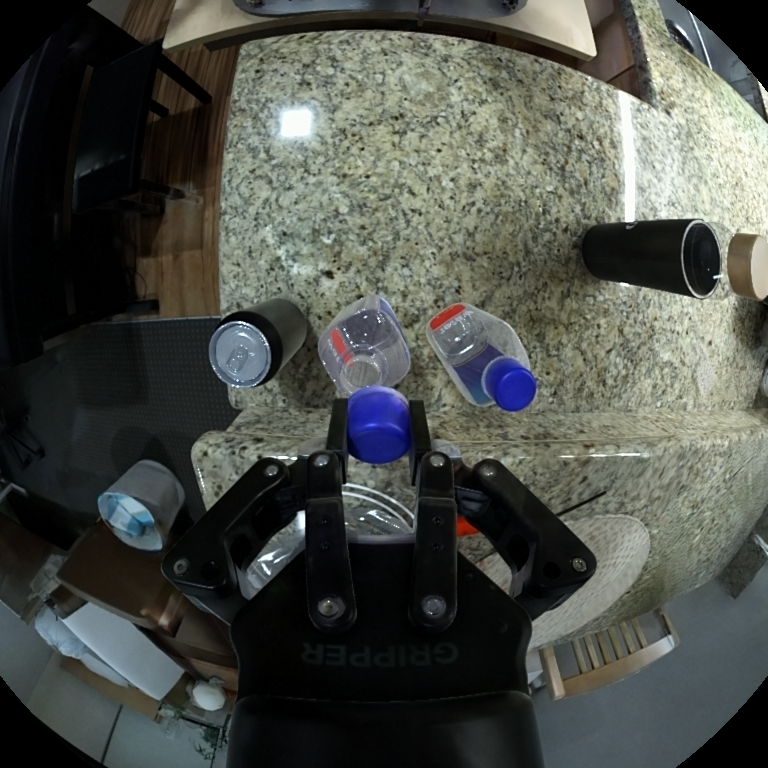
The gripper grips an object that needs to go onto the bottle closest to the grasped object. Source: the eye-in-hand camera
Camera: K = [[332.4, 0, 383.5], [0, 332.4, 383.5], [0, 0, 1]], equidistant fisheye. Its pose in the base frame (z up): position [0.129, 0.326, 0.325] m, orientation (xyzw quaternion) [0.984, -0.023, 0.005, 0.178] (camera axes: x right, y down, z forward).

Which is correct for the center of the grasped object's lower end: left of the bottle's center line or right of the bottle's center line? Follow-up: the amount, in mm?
right, 9.8 mm
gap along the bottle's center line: 39.2 mm
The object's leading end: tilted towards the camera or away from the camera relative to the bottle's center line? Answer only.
towards
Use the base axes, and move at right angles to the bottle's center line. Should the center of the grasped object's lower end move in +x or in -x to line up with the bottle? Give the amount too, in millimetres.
-x, 9.6 mm
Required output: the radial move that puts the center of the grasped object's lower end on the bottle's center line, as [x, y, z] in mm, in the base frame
[-9.6, 2.0, 0.0]
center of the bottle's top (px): (360, 378)
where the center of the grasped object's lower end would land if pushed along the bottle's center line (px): (377, 381)
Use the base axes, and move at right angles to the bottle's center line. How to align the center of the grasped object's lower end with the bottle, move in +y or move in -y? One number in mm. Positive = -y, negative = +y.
-2.0
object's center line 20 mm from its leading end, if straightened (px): (377, 428)
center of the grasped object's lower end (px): (377, 409)
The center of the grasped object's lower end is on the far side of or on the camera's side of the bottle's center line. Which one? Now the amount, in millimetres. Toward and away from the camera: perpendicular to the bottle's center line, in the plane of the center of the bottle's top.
far side, 0.7 mm
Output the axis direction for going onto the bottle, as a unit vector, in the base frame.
[0.00, 0.00, -1.00]
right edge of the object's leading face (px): (408, 410)
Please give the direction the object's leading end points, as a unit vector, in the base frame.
[0.02, 0.37, -0.93]
